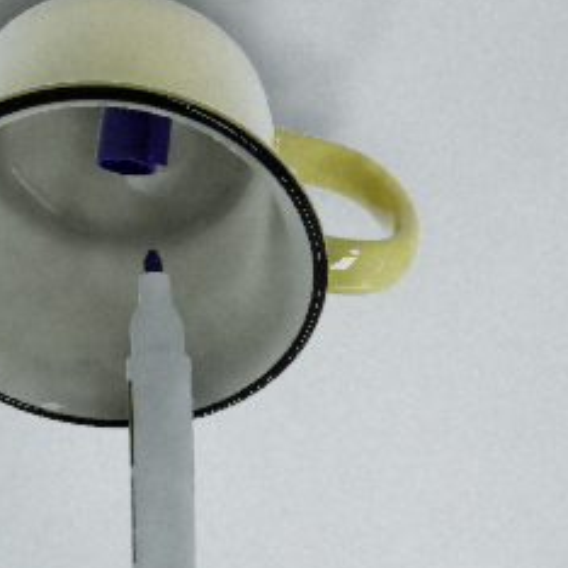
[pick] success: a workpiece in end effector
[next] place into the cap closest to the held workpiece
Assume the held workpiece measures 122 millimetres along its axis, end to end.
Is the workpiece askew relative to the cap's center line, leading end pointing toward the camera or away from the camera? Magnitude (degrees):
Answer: Away, 14 degrees
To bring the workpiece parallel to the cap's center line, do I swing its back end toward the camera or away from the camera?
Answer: Away
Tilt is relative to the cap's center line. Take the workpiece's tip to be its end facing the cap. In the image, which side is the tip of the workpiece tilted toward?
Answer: Left
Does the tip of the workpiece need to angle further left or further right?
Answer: Further right
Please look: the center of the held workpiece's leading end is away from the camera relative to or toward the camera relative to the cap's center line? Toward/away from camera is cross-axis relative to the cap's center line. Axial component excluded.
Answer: Toward
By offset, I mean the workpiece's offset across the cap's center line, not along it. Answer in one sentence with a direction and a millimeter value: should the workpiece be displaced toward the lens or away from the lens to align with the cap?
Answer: It should be displaced 5.3 mm away from the lens.
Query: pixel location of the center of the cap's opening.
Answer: (125, 167)
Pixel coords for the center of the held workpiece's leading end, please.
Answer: (151, 249)
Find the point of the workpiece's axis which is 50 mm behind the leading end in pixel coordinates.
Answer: (161, 449)
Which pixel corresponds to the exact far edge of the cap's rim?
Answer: (125, 174)
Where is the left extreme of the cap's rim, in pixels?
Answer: (99, 164)
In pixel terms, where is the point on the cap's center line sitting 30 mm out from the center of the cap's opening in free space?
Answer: (110, 278)
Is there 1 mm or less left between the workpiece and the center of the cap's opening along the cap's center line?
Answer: No
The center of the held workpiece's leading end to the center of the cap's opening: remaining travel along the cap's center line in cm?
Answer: 2.19 cm
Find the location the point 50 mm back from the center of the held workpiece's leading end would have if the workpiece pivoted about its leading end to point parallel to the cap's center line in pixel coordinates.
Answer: (122, 448)
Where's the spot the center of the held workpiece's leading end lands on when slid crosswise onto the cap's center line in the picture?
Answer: (114, 247)
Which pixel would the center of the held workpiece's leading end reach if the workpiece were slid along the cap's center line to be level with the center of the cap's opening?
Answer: (162, 167)
